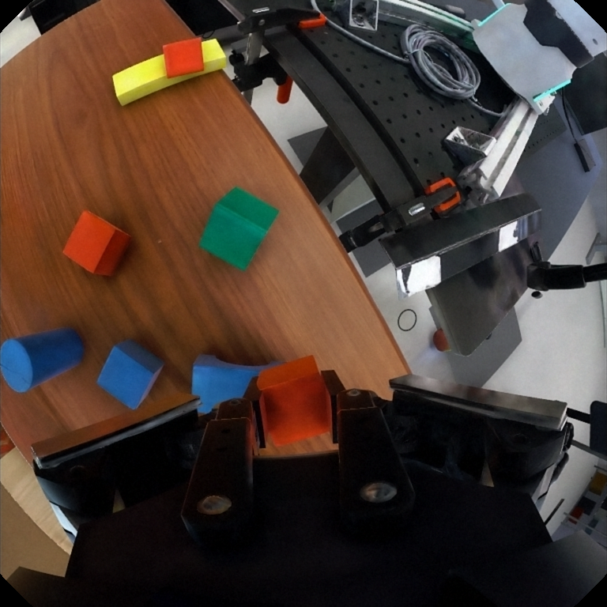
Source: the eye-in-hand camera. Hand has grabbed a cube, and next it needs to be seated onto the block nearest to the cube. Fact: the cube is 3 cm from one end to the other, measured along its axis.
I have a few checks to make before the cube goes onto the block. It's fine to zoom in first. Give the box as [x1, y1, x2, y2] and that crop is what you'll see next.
[130, 180, 460, 510]
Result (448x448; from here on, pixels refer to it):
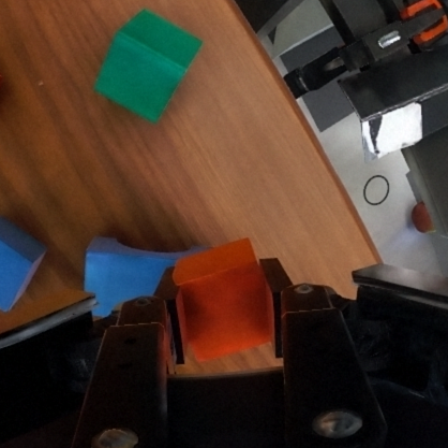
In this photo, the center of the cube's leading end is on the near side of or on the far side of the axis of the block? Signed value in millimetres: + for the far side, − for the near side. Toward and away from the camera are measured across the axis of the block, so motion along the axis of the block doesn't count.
0
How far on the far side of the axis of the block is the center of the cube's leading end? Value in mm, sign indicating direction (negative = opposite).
0
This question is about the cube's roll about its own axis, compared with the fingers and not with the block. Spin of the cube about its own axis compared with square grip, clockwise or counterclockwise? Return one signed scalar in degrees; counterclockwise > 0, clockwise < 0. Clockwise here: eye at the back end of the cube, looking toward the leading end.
13
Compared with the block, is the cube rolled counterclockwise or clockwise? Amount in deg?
25° counterclockwise
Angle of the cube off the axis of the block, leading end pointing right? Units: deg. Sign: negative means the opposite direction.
11
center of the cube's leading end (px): (224, 281)
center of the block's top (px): (154, 290)
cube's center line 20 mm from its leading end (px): (224, 301)
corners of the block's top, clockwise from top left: (85, 249), (227, 262), (220, 324), (83, 314)
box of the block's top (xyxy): [83, 249, 227, 324]
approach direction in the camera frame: [-0.24, -0.03, 0.97]
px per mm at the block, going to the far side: 2.2
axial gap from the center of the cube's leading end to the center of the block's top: 16 mm
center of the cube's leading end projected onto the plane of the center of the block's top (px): (216, 269)
